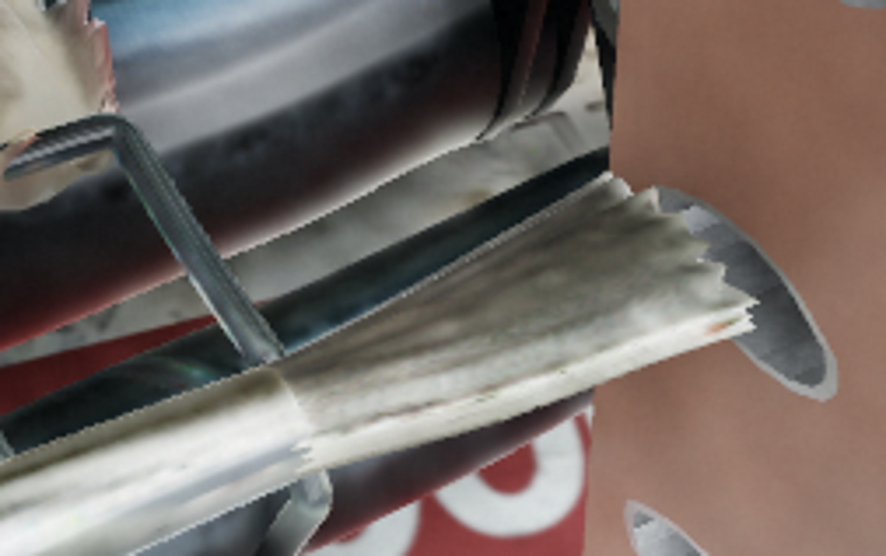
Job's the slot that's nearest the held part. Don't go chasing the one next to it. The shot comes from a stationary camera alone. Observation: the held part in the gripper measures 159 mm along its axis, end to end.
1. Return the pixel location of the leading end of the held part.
(687, 246)

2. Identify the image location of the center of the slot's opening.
(740, 288)

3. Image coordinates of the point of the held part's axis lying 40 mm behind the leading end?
(143, 471)

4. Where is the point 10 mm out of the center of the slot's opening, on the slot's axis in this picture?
(616, 342)

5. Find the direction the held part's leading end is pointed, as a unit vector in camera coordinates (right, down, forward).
[0.85, -0.33, 0.41]

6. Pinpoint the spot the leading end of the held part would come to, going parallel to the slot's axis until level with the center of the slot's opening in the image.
(711, 236)

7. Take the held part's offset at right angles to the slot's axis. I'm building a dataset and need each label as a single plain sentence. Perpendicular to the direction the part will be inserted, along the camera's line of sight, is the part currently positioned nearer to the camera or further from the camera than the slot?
It is positioned further from the camera.

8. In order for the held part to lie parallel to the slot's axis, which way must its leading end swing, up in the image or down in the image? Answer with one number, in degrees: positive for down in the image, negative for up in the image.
0

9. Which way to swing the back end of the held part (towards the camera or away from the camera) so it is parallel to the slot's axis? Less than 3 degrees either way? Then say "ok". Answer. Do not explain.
ok
